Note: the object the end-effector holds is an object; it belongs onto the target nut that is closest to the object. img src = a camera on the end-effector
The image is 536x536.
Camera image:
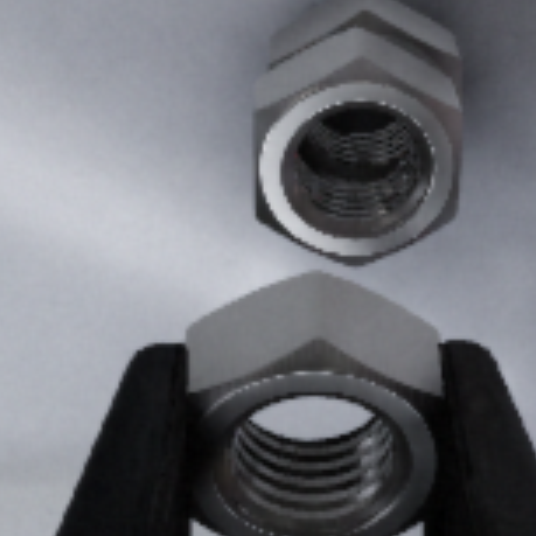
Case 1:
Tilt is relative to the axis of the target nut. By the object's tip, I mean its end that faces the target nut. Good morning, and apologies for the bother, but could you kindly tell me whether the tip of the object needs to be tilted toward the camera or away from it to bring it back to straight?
Away

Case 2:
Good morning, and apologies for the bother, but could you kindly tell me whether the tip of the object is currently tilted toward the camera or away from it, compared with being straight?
Toward

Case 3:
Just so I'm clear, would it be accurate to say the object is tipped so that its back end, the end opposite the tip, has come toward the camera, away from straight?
No

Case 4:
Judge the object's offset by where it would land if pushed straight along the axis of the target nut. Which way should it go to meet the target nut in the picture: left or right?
Right

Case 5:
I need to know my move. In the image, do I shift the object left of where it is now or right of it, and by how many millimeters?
Right of it, 6 mm

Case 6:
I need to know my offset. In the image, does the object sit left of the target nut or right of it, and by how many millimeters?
Left of it, 6 mm

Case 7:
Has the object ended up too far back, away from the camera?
Yes
